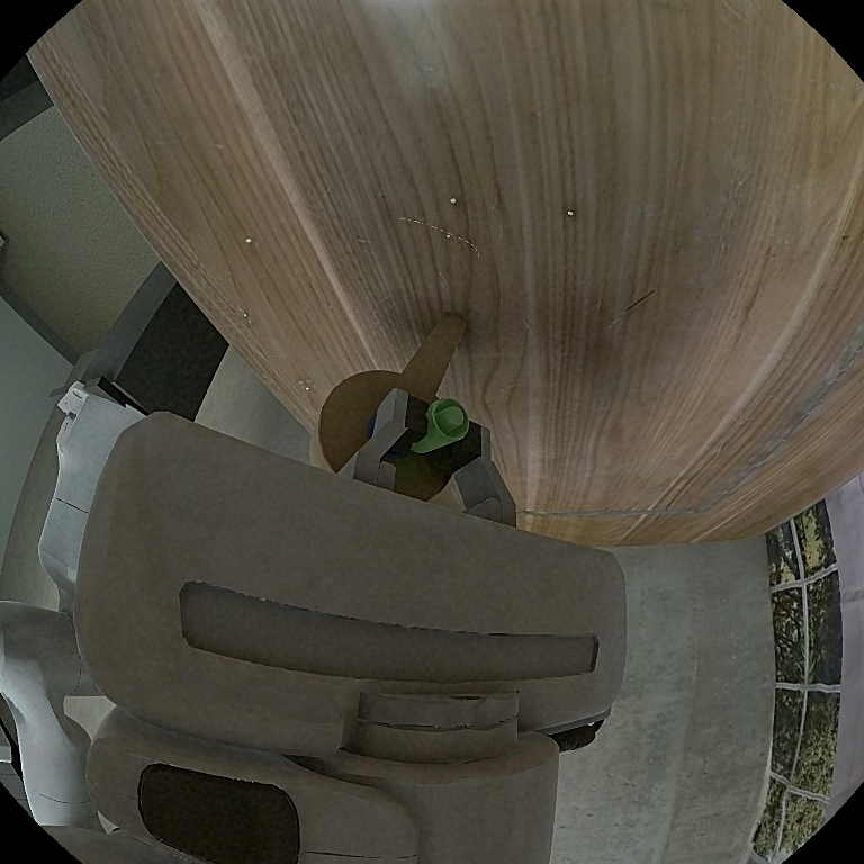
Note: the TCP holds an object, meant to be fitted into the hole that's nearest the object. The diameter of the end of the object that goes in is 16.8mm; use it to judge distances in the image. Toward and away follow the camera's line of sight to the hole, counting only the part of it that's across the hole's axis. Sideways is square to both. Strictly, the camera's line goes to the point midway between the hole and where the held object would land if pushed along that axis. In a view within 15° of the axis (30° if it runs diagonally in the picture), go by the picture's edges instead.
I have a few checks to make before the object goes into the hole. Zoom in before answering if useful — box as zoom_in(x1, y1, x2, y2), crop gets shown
zoom_in(310, 350, 460, 500)
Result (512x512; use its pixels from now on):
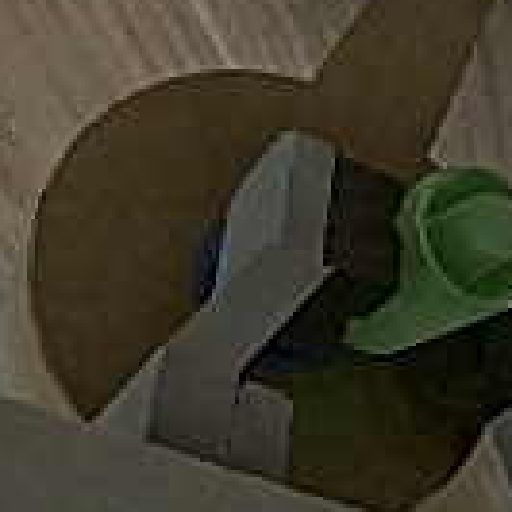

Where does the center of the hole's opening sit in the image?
[282, 287]

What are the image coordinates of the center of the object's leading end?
[371, 294]

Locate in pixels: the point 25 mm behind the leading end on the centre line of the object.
[488, 230]

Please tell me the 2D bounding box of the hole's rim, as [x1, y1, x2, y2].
[206, 215, 354, 361]

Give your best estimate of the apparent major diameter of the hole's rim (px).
158 px

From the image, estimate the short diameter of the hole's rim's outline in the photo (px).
135 px

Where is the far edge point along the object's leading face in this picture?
[404, 256]

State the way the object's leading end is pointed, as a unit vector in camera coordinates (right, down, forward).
[-0.54, 0.29, 0.79]

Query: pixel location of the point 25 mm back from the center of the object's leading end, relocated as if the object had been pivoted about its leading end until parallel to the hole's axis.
[459, 207]

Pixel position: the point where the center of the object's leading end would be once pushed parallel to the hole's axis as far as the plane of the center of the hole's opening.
[352, 312]

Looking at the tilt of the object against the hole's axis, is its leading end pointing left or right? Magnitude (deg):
Left, 9°

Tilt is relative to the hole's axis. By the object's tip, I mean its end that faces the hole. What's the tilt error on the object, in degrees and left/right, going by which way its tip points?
9° left
